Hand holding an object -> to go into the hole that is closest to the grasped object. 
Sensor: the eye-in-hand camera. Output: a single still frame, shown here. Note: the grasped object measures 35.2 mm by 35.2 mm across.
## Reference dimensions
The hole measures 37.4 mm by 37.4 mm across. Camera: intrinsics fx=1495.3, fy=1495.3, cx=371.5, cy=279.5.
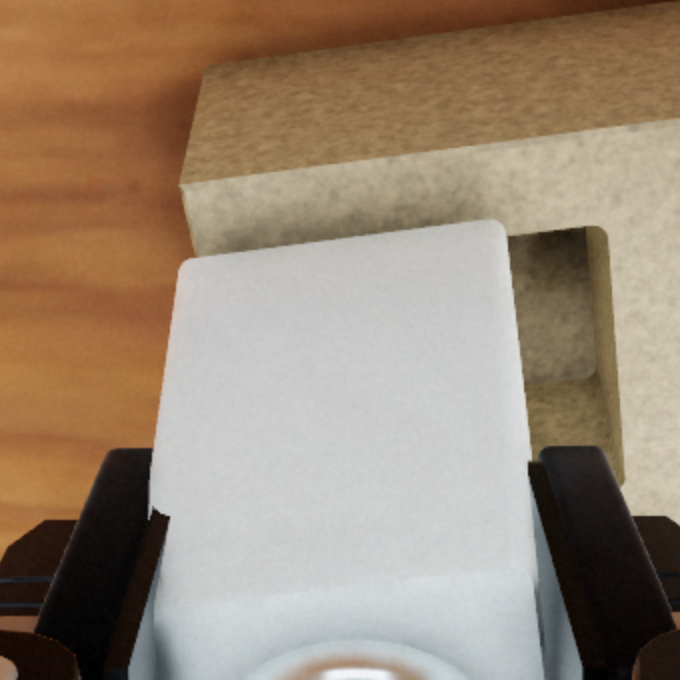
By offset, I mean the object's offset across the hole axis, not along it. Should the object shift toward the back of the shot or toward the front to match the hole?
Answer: Toward the back

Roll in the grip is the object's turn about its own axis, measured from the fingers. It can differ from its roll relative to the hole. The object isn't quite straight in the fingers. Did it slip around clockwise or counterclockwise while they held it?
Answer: It slipped around counterclockwise, 8 degrees.

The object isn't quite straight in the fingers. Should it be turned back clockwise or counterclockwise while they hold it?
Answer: It should be turned back clockwise, 8 degrees.

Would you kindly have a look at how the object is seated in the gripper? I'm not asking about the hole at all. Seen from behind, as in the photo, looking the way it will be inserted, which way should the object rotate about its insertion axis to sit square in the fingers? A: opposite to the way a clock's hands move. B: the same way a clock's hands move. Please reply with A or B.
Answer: B

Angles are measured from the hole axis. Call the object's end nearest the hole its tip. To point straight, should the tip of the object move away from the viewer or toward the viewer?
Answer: toward

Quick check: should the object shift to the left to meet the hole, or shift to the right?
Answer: It should shift to the right.

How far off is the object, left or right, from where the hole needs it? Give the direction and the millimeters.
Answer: 10.7 mm left
